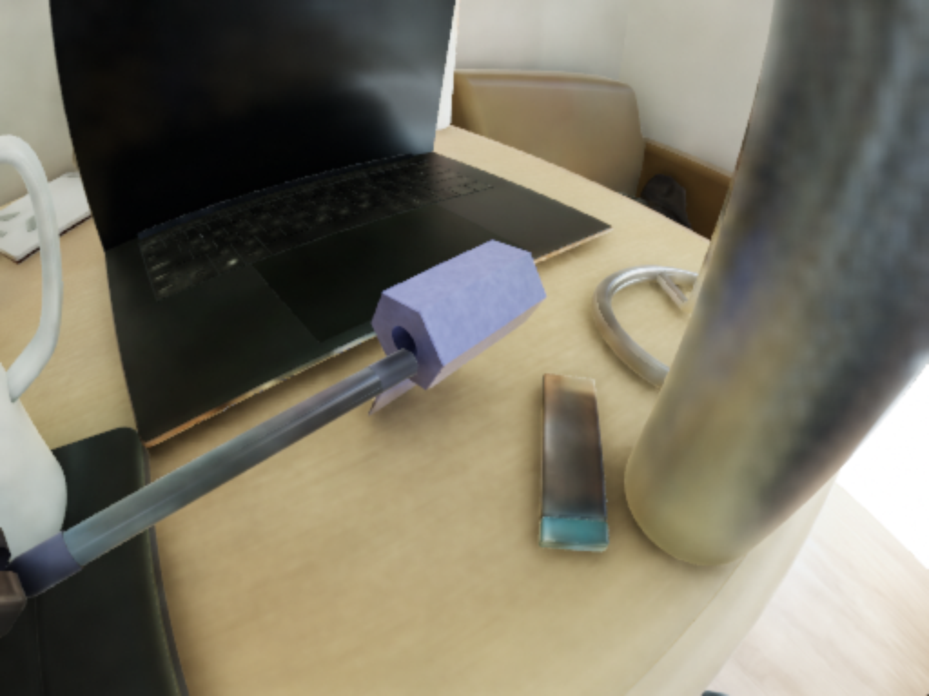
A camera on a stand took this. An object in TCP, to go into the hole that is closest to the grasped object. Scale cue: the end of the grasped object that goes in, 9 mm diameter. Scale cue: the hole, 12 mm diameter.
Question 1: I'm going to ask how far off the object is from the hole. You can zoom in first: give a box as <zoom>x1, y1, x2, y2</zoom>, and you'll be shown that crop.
<zoom>260, 280, 450, 470</zoom>
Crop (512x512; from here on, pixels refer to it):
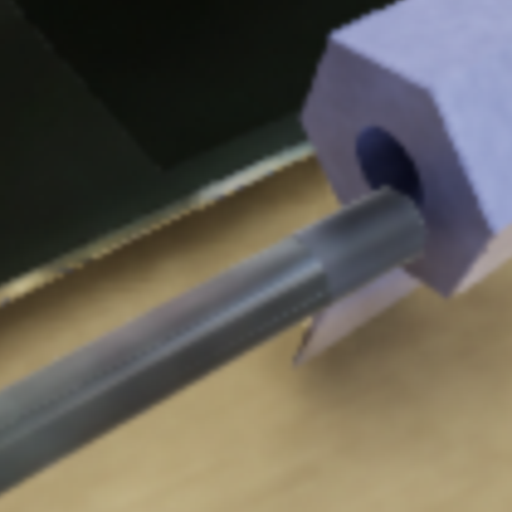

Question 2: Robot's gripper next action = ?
Swing the object's back end 3° down in the image and 5° away from the camera, pivoting on its leading end. Shift the object 5.8 mm up in the image and 1.5 mm away from the camera. Then guide it straight in.
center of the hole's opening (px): x=388, y=171
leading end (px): x=404, y=219
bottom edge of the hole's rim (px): x=415, y=215
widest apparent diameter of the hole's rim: 101 px
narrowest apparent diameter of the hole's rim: 51 px
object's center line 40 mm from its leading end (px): x=116, y=378
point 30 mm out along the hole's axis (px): x=182, y=295
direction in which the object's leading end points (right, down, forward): [0.65, -0.38, 0.66]
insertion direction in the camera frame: [0.67, -0.45, 0.59]
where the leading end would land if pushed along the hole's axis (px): x=419, y=210
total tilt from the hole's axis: 6°
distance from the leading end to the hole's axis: 6.0 mm
